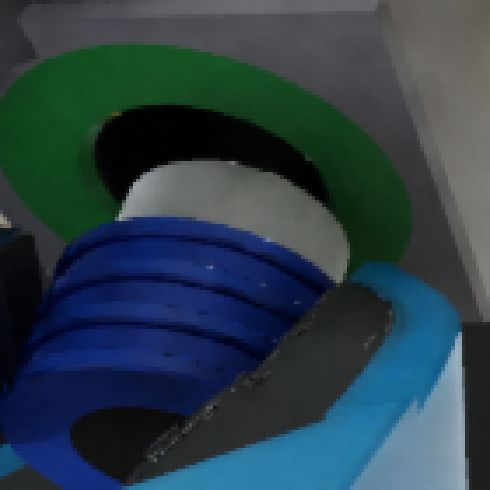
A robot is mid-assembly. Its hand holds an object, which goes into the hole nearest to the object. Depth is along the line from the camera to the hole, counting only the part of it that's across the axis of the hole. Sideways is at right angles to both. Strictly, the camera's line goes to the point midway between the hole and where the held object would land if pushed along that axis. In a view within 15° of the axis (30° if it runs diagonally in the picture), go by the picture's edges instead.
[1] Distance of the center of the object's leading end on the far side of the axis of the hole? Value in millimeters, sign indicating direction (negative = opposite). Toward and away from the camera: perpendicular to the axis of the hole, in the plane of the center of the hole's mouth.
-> 5

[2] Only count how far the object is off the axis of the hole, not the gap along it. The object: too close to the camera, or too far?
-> Too far

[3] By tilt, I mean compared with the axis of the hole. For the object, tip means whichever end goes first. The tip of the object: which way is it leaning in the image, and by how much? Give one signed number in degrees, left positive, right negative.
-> -1.7°

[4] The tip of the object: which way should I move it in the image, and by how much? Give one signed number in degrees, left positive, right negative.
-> 1.7°

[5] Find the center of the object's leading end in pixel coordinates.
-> (241, 228)

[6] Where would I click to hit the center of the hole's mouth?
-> (208, 190)

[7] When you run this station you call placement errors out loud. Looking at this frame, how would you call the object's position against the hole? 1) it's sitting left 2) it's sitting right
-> 2

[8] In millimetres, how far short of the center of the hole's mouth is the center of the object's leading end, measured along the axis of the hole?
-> 1 mm

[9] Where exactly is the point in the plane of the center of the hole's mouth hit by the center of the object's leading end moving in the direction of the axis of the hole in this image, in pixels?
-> (243, 222)

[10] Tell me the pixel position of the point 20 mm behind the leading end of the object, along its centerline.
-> (204, 338)

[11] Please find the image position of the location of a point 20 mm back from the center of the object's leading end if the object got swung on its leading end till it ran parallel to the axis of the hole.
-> (208, 339)
